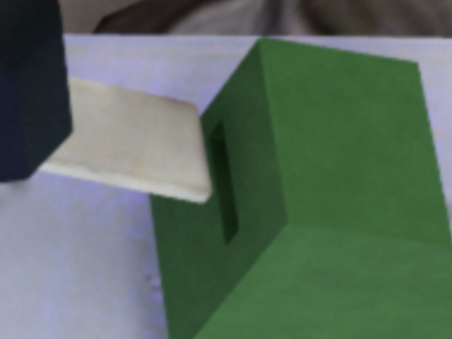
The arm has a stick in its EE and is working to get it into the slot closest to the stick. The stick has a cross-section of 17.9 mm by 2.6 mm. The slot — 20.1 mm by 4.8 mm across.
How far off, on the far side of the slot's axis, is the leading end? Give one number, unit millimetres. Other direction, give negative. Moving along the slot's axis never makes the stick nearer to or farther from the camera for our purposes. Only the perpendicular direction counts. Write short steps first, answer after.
Leading end at (202, 153), slot at (223, 182)
Gap along the axis ≈ 5.7 mm
Pushed straight in, it lands at (237, 158)
Its miss has a component of 10.0 px toward the camera
Scale that way ≈ 2.78 px/mm
Offset = 10.0 / 2.78 = 3.6 mm
=> -3.6

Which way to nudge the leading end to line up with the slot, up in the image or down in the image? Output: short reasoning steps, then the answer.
Leading end at (202, 153), slot at (223, 182)
Gap along the axis ≈ 5.7 mm
Pushed straight in, it lands at (237, 158)
Its miss has a component of 25.2 px up in the image
Scale that way ≈ 6.69 px/mm
Offset = 25.2 / 6.69 = 3.8 mm
=> down

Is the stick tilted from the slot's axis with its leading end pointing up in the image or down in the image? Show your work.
Leading end at (202, 153)
20 mm back along its center line: (81, 128)
If it were straight, that would be at (79, 135)
The difference has a component of 7.3 px up in the image
At about 6.86 px/mm, that's 7.3 / 6.86 = 1.1 mm
Its tail end leans asin(1.1 / 20) = 3° that way, so its leading end points down in the image
=> down

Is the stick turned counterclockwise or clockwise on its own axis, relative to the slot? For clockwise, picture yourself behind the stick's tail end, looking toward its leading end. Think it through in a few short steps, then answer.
Across its leading end, its midline runs from (194, 107) to (211, 200)
Matched to the slot, that would run from (197, 104) to (208, 203)
So it's rolled about 5° counterclockwise
=> counterclockwise

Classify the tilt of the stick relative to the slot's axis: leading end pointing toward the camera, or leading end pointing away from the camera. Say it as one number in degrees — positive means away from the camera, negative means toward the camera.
1

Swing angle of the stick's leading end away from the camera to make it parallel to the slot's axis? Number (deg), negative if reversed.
-1

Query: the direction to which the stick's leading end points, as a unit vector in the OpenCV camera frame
[0.89, 0.18, 0.42]

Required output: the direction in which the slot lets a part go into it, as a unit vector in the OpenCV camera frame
[0.91, 0.13, 0.40]
